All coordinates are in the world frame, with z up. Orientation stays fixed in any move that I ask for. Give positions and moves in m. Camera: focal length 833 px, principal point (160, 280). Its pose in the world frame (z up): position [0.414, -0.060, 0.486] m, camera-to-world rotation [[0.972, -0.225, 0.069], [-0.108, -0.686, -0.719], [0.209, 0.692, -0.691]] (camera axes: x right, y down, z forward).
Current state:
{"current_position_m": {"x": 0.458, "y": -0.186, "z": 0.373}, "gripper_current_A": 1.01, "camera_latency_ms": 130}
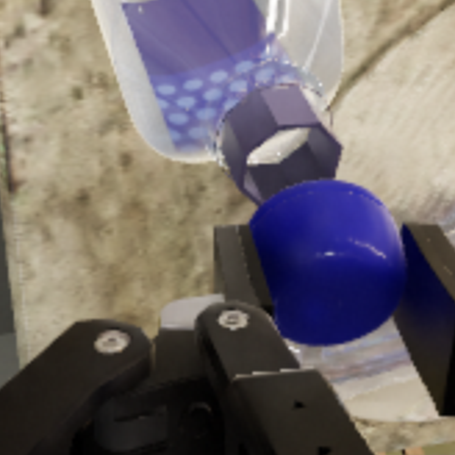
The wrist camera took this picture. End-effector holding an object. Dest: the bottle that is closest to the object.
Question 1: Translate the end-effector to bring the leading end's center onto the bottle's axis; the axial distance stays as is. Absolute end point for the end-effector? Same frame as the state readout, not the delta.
{"x": 0.462, "y": -0.191, "z": 0.373}
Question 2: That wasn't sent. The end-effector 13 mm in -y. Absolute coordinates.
{"x": 0.458, "y": -0.199, "z": 0.373}
